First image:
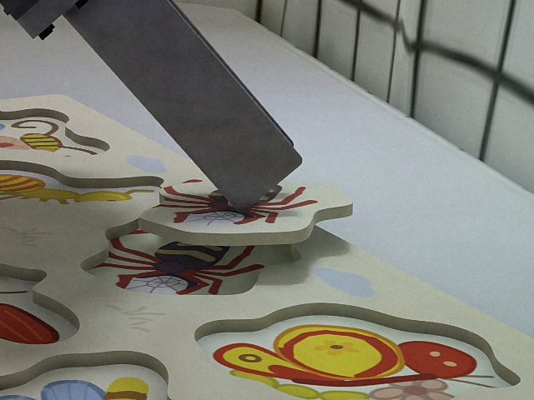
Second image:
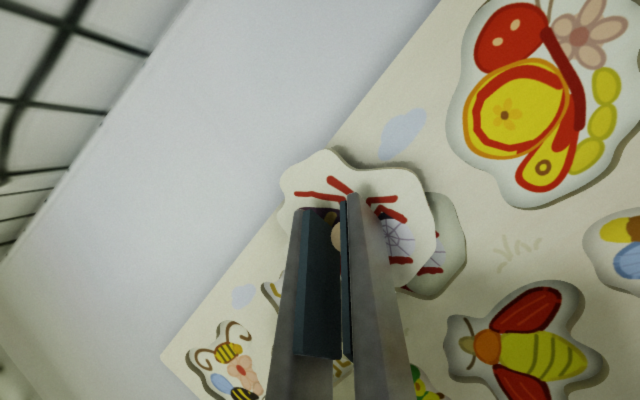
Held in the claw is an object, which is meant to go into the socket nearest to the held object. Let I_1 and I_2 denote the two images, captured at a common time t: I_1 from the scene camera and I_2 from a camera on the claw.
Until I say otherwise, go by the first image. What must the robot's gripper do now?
Tilt the object's back end 2.8 degrees to the right and 3.2 degrees toward the viewer, pivoting on its leading end. Move the object 14.5 mm to the left and 9.5 mm toward the viewer. Then guide it straight in.
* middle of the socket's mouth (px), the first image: (188, 252)
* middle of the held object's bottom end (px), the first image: (241, 213)
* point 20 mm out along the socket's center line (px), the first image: (190, 184)
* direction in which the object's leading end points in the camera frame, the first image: [0.00, 0.97, 0.26]
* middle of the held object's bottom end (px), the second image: (347, 224)
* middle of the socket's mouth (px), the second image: (382, 244)
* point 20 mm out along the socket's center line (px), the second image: (377, 266)
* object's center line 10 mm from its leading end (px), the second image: (341, 235)
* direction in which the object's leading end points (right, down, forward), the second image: [0.35, -0.31, 0.89]
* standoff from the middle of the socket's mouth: 8.9 mm
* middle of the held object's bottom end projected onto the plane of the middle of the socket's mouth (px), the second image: (352, 217)
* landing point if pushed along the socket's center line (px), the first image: (239, 242)
